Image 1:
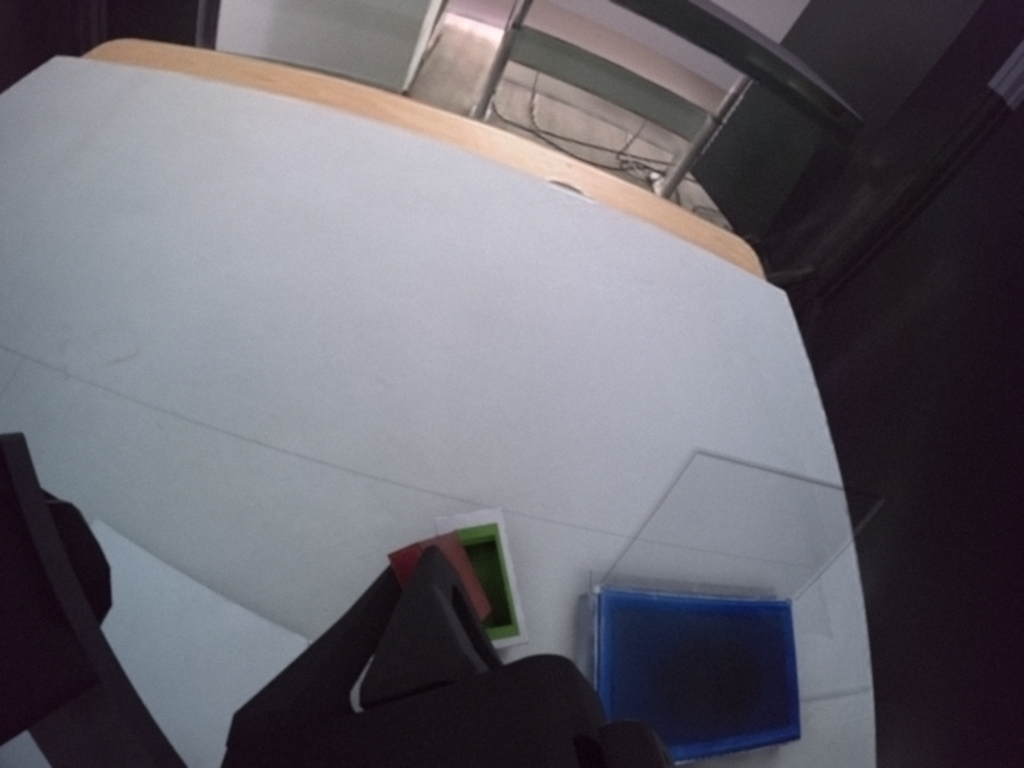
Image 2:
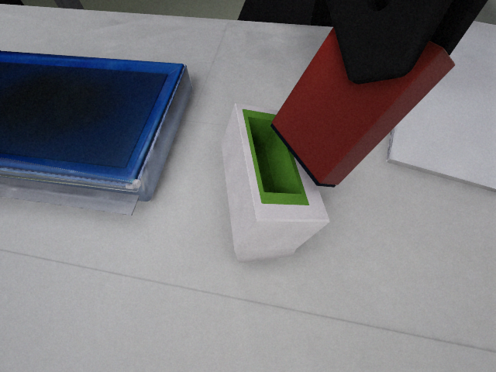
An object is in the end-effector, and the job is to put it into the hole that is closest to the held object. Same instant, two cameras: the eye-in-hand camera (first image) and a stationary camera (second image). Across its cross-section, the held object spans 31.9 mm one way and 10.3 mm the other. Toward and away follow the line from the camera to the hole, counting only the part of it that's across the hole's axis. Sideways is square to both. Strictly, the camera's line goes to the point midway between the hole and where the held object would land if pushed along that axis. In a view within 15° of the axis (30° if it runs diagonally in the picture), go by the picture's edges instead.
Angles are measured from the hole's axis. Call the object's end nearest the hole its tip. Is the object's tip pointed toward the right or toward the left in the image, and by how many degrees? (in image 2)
Toward the left, 3°
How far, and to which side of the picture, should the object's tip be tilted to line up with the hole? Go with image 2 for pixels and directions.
3° to the right
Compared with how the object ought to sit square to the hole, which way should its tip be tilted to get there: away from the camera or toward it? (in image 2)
Away from the camera
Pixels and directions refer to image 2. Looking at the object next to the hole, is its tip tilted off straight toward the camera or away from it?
Its tip is tilted off toward the camera.
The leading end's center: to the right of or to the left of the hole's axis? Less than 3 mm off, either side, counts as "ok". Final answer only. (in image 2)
Right
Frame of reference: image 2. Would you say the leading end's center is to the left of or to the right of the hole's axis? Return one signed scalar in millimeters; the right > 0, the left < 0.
8.7
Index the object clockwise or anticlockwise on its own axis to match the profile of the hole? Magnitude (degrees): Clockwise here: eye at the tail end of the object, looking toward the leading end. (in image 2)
Clockwise, 12 degrees
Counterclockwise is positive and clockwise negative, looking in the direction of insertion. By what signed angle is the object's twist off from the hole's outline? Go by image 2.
+12°
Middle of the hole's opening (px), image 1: [485, 582]
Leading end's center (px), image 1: [462, 574]
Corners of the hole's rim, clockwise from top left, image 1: [458, 540], [495, 533], [513, 625], [476, 632]
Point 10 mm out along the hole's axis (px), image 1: [485, 581]
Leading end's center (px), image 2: [300, 154]
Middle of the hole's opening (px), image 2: [272, 152]
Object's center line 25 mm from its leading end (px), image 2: [349, 91]
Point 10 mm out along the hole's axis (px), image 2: [284, 132]
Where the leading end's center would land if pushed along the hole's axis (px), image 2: [294, 163]
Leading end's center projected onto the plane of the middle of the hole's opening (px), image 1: [462, 575]
